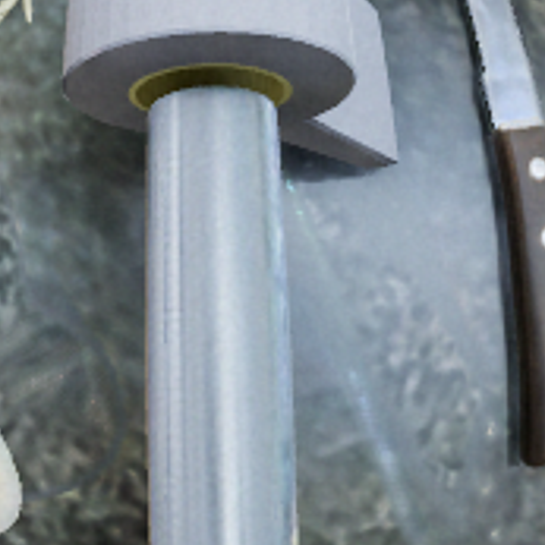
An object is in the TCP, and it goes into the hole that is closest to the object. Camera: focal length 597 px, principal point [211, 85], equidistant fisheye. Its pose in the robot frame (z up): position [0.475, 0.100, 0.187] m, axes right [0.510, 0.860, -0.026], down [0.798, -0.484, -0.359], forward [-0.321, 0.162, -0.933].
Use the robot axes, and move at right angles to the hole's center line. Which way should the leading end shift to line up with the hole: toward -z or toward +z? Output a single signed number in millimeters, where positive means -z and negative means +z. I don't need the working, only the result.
4

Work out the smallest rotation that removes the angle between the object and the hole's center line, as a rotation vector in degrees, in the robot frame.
[2, 4, 0]

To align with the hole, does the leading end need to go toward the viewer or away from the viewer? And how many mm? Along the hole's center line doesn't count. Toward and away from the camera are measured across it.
Away, 4 mm

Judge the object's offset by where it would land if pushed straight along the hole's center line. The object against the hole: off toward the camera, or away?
toward the camera

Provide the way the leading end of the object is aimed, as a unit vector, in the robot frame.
[-0.87, 0.49, -0.08]

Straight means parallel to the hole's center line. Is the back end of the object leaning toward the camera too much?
Yes

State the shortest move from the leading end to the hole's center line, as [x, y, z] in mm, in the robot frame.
[-0.1, -0.3, -3.5]

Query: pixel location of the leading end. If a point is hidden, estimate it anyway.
[212, 113]

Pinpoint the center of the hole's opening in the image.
[210, 95]

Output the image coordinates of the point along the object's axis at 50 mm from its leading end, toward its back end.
[219, 397]

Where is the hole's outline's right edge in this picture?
[284, 93]

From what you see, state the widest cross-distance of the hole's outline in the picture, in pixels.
149 px

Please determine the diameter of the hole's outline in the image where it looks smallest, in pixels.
52 px

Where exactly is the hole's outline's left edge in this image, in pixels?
[135, 97]

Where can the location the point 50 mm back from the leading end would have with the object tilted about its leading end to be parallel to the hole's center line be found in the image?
[220, 394]

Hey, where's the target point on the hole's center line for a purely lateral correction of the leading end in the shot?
[210, 119]

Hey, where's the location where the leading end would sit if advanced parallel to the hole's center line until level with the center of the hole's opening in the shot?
[211, 89]
